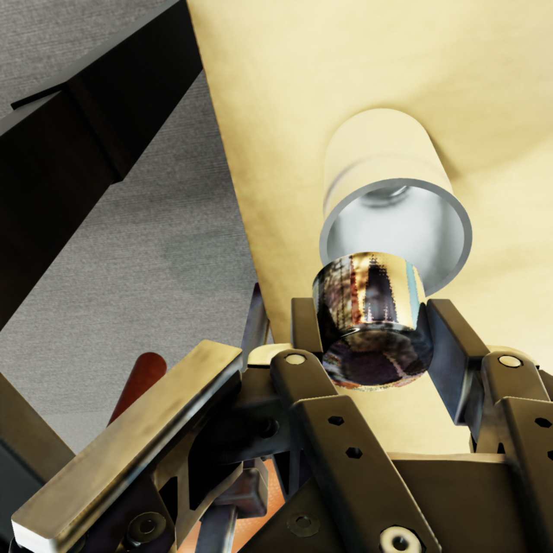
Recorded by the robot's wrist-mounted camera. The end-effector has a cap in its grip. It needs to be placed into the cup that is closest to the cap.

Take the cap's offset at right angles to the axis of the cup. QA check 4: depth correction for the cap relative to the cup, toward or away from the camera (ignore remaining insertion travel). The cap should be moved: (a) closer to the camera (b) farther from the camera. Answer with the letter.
b
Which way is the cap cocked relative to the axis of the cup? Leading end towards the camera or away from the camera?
Towards
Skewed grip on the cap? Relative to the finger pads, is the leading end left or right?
Right
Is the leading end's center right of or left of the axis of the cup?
Left
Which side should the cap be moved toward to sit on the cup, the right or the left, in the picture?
right
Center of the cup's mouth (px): [393, 245]
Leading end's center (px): [366, 288]
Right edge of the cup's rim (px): [463, 234]
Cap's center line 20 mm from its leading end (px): [370, 335]
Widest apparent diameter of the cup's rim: 138 px
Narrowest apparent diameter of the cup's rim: 112 px
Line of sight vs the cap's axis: 49°
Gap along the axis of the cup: 28 mm
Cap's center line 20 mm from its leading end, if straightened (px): [370, 326]
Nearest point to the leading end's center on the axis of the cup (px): [402, 289]
